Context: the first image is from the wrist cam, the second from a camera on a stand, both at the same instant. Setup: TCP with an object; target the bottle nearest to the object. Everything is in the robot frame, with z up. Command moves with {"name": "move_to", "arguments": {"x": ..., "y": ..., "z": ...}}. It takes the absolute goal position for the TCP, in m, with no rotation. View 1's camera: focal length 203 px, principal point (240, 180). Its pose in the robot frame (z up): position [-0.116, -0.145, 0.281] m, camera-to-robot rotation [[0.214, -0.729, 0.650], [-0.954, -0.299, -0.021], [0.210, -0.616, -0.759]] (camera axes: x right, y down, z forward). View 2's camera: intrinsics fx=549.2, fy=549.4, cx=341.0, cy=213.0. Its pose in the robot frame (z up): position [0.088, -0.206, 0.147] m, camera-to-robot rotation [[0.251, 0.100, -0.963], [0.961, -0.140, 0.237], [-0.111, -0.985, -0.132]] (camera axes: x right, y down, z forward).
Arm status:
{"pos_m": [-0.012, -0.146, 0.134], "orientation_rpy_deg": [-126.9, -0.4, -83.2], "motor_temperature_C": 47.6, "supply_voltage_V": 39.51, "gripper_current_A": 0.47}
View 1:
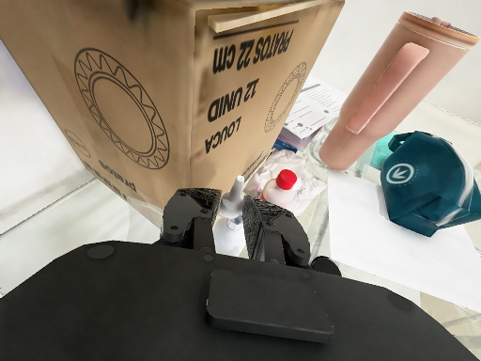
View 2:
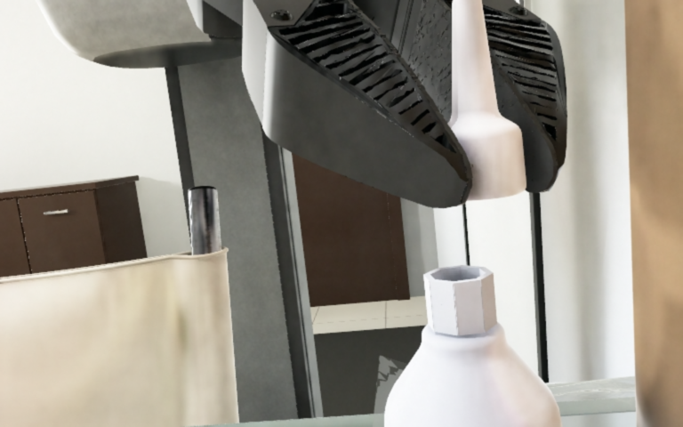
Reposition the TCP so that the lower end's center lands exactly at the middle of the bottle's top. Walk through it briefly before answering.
Now at [-0.012, -0.146, 0.134]
Move by [0.003, -0.009, -0.016]
x: -0.012 + 0.003 = -0.009
y: -0.146 - 0.009 = -0.155
z: 0.134 - 0.016 = 0.118
So: {"name": "move_to", "arguments": {"x": -0.009, "y": -0.155, "z": 0.118}}
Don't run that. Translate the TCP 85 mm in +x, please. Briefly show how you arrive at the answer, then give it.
Now at [-0.012, -0.146, 0.134]
Move by [0.085, 0.000, 0.000]
x: -0.012 + 0.085 = 0.073
y: -0.146 + 0.000 = -0.146
z: 0.134 + 0.000 = 0.134
So: {"name": "move_to", "arguments": {"x": 0.073, "y": -0.146, "z": 0.134}}
